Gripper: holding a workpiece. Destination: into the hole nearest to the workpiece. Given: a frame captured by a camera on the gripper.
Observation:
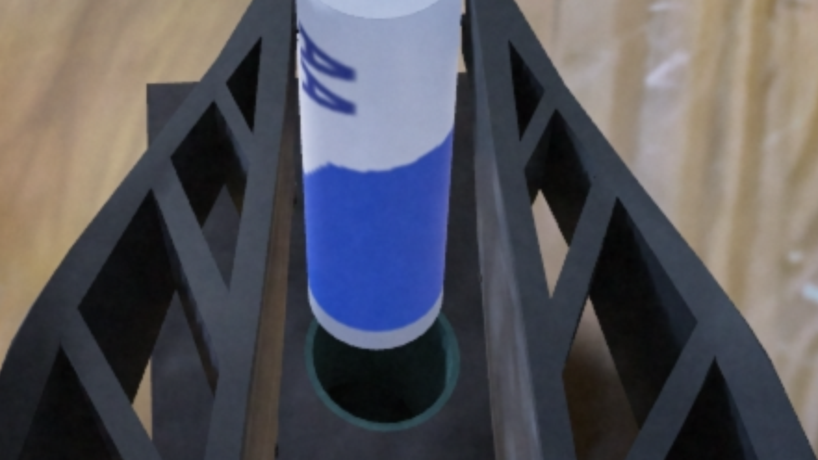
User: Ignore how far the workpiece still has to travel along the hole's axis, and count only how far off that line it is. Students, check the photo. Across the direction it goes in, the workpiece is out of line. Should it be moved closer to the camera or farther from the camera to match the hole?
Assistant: Closer

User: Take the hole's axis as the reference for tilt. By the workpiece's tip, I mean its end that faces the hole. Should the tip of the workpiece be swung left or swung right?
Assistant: It should be swung left.

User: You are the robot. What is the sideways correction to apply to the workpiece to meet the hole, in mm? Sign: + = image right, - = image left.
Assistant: +2 mm

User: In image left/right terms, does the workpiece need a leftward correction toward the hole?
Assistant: No

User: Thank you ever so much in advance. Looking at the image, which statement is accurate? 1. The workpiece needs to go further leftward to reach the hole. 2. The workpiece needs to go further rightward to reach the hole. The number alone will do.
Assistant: 2

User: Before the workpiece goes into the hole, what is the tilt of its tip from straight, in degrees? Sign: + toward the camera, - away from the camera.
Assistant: +9°
